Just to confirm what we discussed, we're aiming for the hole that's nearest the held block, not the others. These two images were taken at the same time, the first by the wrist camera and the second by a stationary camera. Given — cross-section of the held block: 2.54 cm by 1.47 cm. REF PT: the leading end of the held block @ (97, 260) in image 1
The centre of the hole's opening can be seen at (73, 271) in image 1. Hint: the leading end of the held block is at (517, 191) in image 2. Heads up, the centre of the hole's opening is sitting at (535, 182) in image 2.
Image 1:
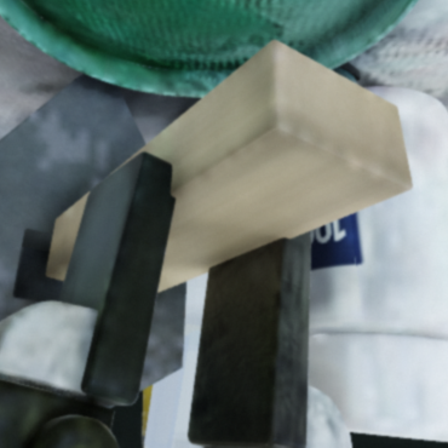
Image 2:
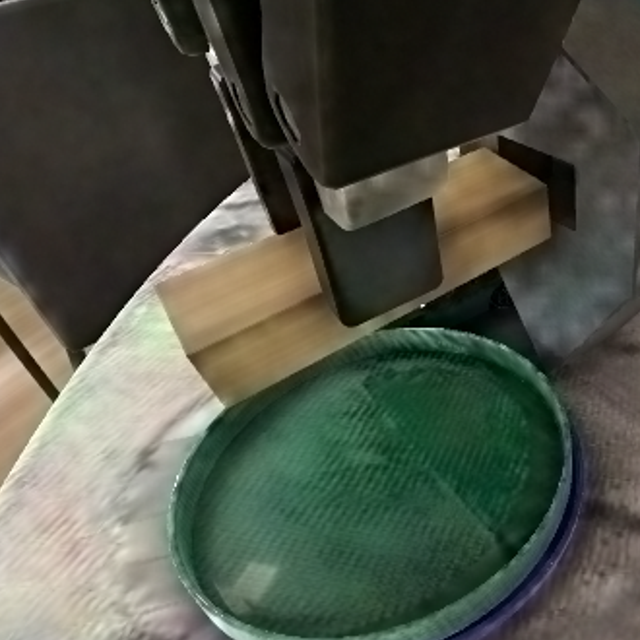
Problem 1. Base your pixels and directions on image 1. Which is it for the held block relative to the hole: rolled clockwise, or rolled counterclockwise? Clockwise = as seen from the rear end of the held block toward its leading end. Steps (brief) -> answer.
Across its leading end, its midline runs from (93, 289) to (101, 232)
Matched to the hole, that would run from (95, 289) to (100, 232)
So it's rolled about 3° clockwise
Final answer: clockwise

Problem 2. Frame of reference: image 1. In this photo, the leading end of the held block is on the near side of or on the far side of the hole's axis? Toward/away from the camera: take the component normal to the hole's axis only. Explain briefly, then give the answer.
Image 1: leading end at (97, 260), hole at (73, 271)
Image 2: leading end at (517, 191), hole at (535, 182)
Let g be the gap along the axis, d the offset away from image 1's camera, and s the offset downward in image 1
s ≈ 0.2 mm
In image 1 it looks 6.4 mm out along the axis: 0.37 g + 0.93 d = 6.4
In image 2 it looks 4.8 mm out along the axis: 0.81 g + 0.58 d + 0.05 s = 4.8
Solving: g = 1.4 mm, d = 6.3 mm
Final answer: far side

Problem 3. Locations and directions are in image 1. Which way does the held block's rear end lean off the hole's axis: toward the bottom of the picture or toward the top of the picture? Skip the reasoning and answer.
up

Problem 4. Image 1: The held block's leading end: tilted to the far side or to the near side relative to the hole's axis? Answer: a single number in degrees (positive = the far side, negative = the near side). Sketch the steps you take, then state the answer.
If it were straight, the held block would be seen about 24° from end-on
It's seen about 31° from end-on
Its rear end leans 31 - 24 = 7° to the far side, so its leading end points to the near side
Final answer: -7

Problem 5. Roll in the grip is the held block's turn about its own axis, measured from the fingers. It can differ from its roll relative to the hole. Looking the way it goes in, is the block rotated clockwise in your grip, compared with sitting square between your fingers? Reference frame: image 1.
No

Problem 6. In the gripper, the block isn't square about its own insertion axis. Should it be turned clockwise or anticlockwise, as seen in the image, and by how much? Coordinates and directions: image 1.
clockwise, 5°
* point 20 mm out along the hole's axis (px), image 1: (105, 255)
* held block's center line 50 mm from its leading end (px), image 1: (225, 185)
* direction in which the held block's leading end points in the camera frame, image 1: [-0.51, 0.41, 0.76]
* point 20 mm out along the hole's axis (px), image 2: (466, 210)
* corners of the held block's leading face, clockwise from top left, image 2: (484, 145), (547, 183), (552, 237), (492, 197)
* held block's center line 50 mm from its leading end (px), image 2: (323, 282)
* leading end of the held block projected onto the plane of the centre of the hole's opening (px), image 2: (522, 189)
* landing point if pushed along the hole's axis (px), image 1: (95, 261)

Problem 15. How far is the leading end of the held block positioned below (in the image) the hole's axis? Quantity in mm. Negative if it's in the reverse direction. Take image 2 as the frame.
0.3
